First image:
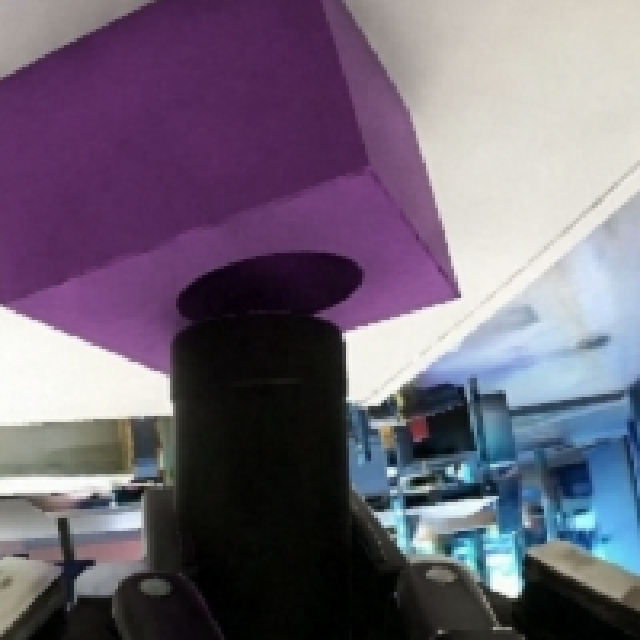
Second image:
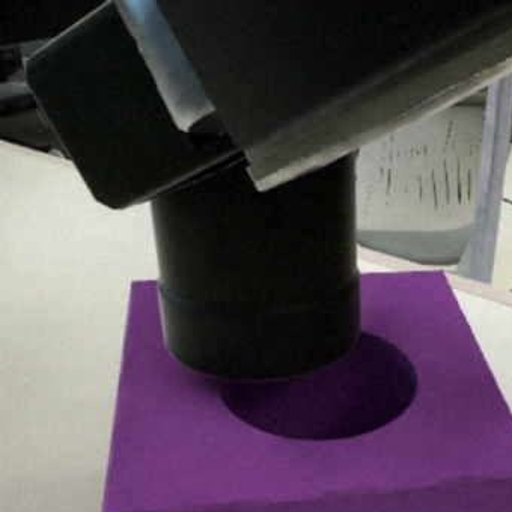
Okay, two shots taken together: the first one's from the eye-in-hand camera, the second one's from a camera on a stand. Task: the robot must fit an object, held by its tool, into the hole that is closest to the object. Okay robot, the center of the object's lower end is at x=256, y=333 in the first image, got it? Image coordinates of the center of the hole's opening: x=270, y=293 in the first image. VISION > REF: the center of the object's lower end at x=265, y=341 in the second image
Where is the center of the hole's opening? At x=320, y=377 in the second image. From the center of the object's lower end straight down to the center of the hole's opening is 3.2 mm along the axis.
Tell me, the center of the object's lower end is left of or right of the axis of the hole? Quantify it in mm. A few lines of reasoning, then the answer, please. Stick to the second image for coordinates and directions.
Leading end at x=265, y=341, hole at x=320, y=377
Gap along the axis ≈ 3.2 mm
Pushed straight in, it lands at x=266, y=357
Its miss has a component of 53.3 px left
Scale that way ≈ 6.07 px/mm
Offset = 53.3 / 6.07 = 8.8 mm
=> left, 8.8 mm

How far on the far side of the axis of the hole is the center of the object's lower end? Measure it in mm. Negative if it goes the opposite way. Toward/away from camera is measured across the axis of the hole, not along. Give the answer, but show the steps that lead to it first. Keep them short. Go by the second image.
The second image: leading end at x=265, y=341, hole at x=320, y=377
The first image: leading end at x=256, y=333, hole at x=270, y=293
Let g be the gap along the axis, d the offset away from the second image's camera, and s the offset to the right in the second image
s ≈ -8.8 mm
In the second image it looks 6.1 mm out along the axis: 0.82 g + 0.58 d + 0.02 s = 6.1
In the first image it looks -3.8 mm across the axis (right is positive): -0.96 d - 0.26 s = -3.8
Solving: g = 3.2 mm, d = 6.3 mm
=> 6.3

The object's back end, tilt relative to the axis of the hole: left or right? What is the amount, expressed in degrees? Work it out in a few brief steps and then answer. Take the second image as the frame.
Leading end at x=265, y=341
20 mm back along its center line: x=257, y=227
If it were straight, that would be at x=261, y=233
The difference has a component of 3.8 px left
At about 6.6 px/mm, that's 3.8 / 6.6 = 0.6 mm
Its back end leans asin(0.6 / 20) = 2° that way, so its leading end points right
=> left, 2°

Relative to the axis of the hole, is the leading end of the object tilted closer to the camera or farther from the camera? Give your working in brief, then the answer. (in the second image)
Leading end at x=265, y=341
20 mm back along its center line: x=257, y=227
If it were straight, that would be at x=261, y=233
The difference has a component of 7.0 px farther from the camera
At about 2.8 px/mm, that's 7.0 / 2.8 = 2.5 mm
Its back end leans asin(2.5 / 20) = 7° that way, so its leading end points closer to the camera
=> closer
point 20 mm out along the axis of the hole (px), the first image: x=289, y=404
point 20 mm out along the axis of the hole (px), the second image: x=320, y=271
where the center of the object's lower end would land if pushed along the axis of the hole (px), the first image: x=253, y=316
